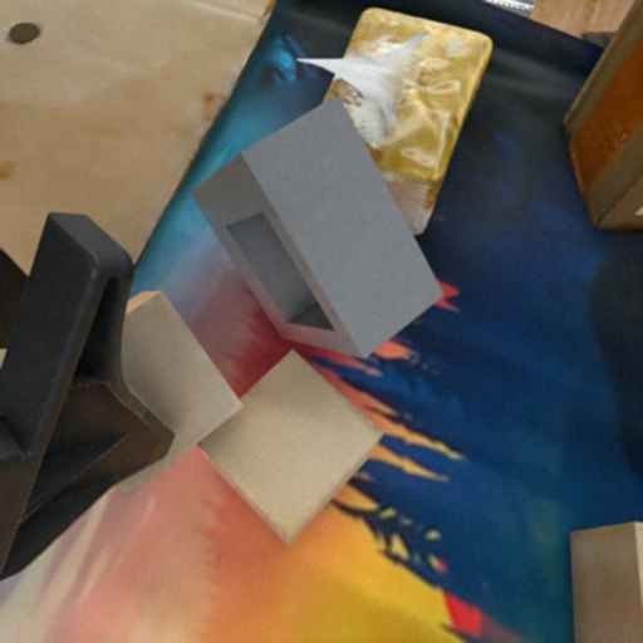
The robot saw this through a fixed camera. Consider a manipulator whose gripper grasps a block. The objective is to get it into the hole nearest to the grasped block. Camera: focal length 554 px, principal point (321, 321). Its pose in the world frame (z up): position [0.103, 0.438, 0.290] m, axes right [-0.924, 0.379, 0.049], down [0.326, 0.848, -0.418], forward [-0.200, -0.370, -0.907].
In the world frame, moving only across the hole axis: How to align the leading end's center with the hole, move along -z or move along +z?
+z
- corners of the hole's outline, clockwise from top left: (225, 225), (263, 211), (336, 331), (286, 322)
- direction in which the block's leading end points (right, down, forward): [0.75, -0.58, 0.32]

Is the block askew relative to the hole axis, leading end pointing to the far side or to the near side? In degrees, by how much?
1° to the far side

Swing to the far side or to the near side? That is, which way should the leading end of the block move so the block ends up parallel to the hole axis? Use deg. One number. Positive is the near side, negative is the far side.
+1
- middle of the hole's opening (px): (276, 274)
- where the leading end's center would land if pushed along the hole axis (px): (278, 282)

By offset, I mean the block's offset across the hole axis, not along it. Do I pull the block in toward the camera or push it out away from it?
Pull it in toward the camera, 5.1 mm.

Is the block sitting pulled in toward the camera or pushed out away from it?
Pushed out away from the camera, 5.1 mm.
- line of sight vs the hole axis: 73°

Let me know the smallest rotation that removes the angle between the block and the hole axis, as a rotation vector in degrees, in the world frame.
[0, 0, -1]
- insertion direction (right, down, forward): [0.76, -0.57, 0.30]

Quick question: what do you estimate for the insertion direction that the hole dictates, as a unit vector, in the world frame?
[-0.95, -0.31, 0.00]
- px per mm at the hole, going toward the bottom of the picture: 2.1
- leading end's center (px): (189, 344)

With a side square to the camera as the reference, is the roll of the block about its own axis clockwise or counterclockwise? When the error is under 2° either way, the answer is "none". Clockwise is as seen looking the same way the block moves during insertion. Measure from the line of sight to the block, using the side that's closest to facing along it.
clockwise
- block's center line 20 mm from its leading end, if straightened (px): (151, 371)
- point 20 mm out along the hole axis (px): (242, 298)

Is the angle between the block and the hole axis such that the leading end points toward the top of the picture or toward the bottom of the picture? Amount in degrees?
0°
